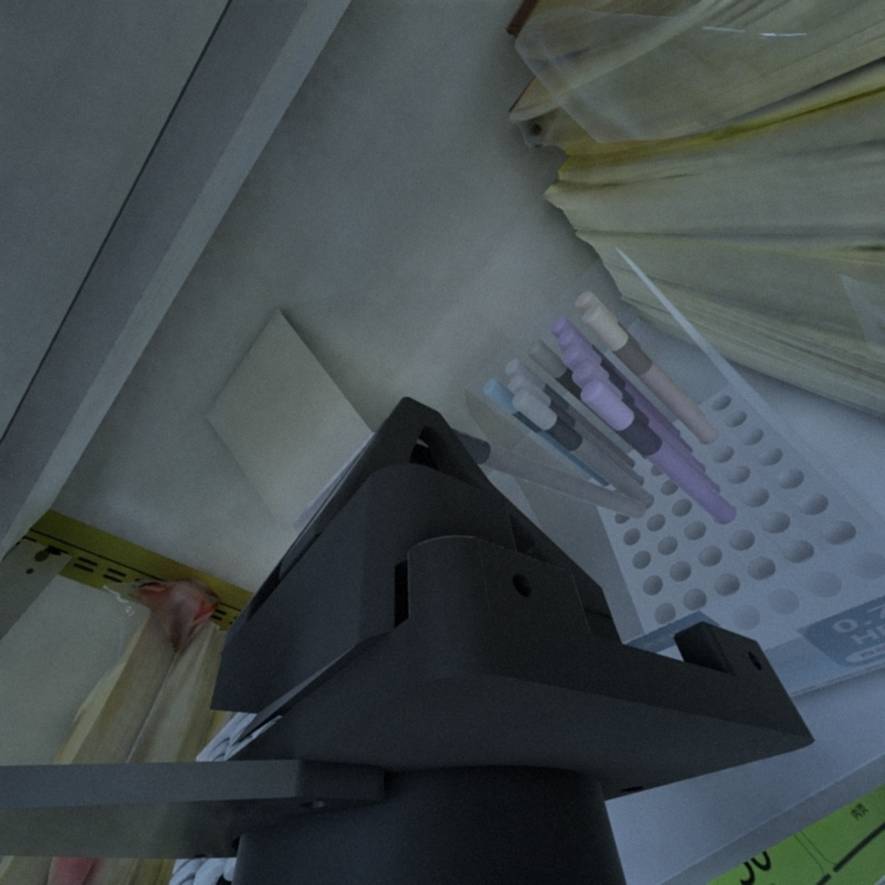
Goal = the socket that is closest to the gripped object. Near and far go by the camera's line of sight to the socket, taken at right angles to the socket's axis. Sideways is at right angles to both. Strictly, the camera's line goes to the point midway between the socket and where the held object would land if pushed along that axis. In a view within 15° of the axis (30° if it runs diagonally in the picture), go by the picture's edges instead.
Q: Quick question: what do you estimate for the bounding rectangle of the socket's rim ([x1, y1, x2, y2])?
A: [646, 513, 665, 531]

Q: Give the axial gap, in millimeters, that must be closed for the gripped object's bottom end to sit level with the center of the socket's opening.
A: 10.8 mm

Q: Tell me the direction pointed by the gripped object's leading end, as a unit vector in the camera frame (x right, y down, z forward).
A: [0.80, 0.29, 0.53]

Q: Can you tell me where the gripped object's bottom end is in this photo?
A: [638, 510]

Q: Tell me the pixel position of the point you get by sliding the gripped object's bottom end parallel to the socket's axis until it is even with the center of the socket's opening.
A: [651, 520]

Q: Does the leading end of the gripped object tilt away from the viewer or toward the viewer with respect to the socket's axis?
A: away

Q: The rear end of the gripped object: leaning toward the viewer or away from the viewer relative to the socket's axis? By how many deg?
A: toward, 10.1°

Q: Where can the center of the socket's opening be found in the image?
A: [655, 522]

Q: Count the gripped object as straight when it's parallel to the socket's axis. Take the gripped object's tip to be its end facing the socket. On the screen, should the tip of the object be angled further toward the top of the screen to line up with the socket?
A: No

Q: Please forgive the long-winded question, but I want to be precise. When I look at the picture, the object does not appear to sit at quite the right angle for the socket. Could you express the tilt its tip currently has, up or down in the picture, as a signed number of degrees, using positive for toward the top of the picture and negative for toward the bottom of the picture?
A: +10.7°

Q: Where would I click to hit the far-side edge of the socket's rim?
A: [648, 516]

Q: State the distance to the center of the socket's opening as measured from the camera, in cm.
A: 24.0 cm

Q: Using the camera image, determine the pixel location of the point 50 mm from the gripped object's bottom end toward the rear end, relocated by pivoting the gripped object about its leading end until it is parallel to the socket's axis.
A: [571, 457]

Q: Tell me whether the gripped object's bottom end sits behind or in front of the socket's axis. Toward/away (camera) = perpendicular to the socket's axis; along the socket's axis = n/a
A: behind

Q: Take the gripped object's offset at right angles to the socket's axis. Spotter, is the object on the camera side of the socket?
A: No

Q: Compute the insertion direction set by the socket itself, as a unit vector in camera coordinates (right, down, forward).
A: [0.75, 0.51, 0.41]
